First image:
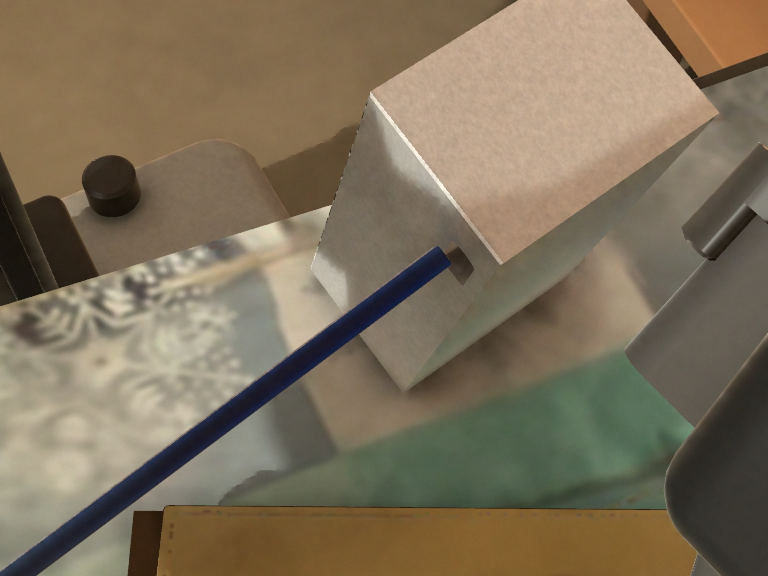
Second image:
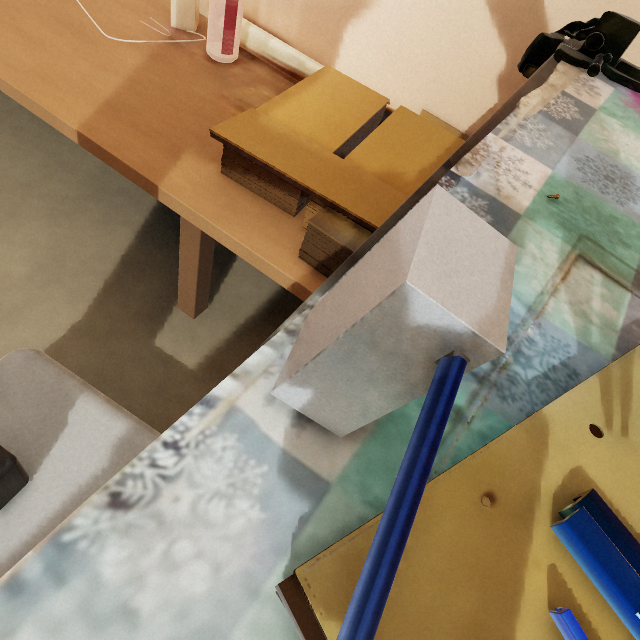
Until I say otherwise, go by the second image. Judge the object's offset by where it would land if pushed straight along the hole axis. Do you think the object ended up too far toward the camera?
Yes
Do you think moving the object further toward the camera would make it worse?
Yes
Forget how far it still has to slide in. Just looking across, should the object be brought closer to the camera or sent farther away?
farther away
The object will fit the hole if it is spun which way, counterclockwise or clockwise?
counterclockwise
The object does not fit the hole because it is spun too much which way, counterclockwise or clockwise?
clockwise
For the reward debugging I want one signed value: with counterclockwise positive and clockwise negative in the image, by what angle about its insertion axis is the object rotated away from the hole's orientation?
-11°
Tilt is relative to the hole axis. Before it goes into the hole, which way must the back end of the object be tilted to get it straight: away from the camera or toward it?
The back end must be tilted 11° toward the camera.
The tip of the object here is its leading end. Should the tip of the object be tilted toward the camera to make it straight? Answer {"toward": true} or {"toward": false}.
{"toward": false}
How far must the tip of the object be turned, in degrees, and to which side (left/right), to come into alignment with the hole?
7 degrees, left
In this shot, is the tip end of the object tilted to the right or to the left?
It's tilted to the right.
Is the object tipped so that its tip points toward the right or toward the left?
Its tip points toward the right.
